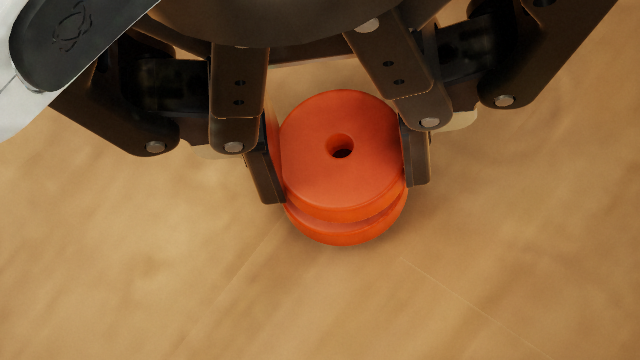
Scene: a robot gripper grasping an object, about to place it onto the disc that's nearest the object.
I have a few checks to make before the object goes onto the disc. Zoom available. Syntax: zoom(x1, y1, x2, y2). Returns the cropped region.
zoom(220, 40, 450, 270)
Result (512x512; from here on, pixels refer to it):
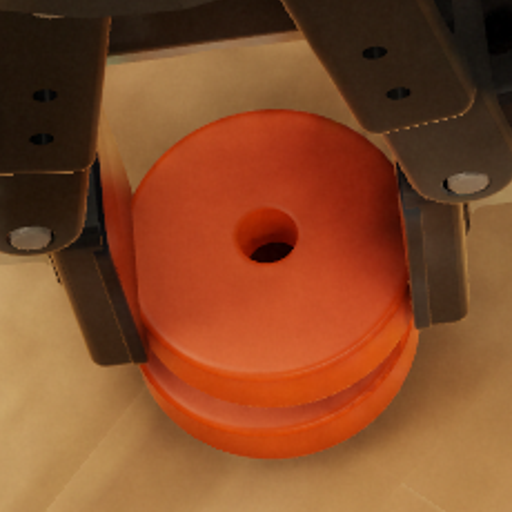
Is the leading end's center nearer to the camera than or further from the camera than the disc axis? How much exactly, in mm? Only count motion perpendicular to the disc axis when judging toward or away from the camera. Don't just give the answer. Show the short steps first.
Leading end at [276, 274], disc at [268, 297]
Gap along the axis ≈ 2.5 mm
Pushed straight on, it lands at [278, 282]
Its miss has a component of 12.0 px further from the camera
Scale that way ≈ 7.4 px/mm
Offset = 12.0 / 7.4 = 1.6 mm
Answer: Further, 1.6 mm
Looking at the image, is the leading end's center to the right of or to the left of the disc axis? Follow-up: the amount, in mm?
Right, 1.6 mm
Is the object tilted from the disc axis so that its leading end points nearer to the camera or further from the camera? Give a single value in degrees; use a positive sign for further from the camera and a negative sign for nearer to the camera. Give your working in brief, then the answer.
If it were straight, the object would be seen about 24° from end-on
It's seen about 25° from end-on
Its rear end leans 25 - 24 = 1° further from the camera, so its leading end points nearer to the camera
Answer: -1
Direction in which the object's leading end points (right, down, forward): [0.11, 0.40, 0.91]
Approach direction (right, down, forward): [0.12, 0.38, 0.92]
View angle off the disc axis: 23°
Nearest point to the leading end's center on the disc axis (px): [266, 289]
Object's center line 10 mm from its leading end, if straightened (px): [267, 242]
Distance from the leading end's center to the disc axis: 2.3 mm
